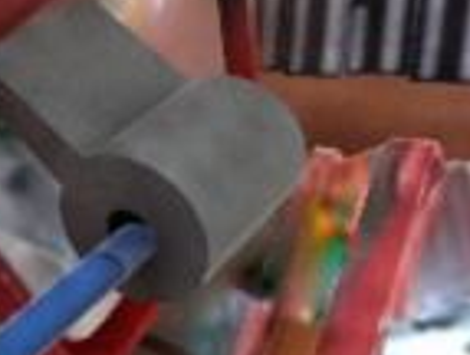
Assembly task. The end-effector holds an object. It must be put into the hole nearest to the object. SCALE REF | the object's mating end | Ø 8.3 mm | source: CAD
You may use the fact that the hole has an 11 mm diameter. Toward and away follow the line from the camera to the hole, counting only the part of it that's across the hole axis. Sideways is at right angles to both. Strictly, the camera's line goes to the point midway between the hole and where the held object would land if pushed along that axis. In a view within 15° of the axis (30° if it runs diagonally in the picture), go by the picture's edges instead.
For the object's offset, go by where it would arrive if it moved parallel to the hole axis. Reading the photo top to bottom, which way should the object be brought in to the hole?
Toward the top
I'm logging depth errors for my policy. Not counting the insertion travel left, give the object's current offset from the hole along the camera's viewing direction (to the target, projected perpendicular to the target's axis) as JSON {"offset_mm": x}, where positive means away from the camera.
{"offset_mm": -3.1}
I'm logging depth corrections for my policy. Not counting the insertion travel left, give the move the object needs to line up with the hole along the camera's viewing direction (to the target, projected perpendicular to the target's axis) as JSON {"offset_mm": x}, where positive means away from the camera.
{"offset_mm": 3.1}
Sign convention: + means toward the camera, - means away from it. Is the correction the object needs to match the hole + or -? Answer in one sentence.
The correction is -.
